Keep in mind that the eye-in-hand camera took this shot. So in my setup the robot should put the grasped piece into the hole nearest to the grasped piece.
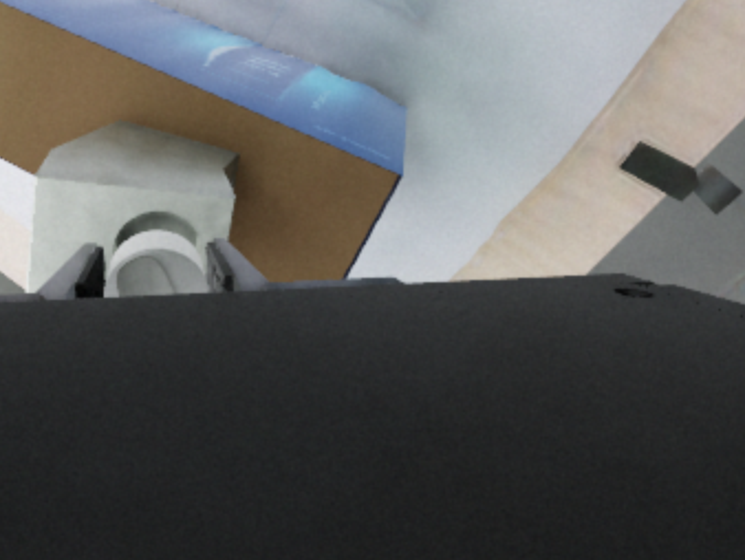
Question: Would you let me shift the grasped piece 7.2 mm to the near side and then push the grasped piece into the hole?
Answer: Not yet. That move goes the wrong way. Tilt the grasped piece's tail end 2.1 degrees to the far side, pivoting on its leading end. Move the grasped piece 7.2 mm to the far side. Then slide it straight in.

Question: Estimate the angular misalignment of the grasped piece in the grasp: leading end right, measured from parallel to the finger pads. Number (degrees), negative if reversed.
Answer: 0.0

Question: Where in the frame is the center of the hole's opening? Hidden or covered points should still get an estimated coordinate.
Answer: (157, 252)

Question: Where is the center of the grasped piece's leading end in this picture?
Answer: (156, 274)

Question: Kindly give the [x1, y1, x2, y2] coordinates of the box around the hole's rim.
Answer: [112, 211, 200, 291]

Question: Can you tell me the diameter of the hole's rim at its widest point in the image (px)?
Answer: 89

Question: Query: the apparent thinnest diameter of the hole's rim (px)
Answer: 80

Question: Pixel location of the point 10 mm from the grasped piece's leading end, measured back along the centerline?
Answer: (156, 288)

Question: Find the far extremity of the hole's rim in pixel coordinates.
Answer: (158, 291)

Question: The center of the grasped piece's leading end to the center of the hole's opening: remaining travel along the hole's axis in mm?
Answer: 30.1 mm

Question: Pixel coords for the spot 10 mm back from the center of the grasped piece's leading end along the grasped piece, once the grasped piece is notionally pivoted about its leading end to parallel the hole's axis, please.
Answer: (156, 289)

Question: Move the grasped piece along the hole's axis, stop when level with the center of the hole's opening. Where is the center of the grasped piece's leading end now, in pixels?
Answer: (155, 235)

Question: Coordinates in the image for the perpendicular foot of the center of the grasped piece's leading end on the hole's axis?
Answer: (159, 293)

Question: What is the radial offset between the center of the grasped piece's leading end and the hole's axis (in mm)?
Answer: 7.2
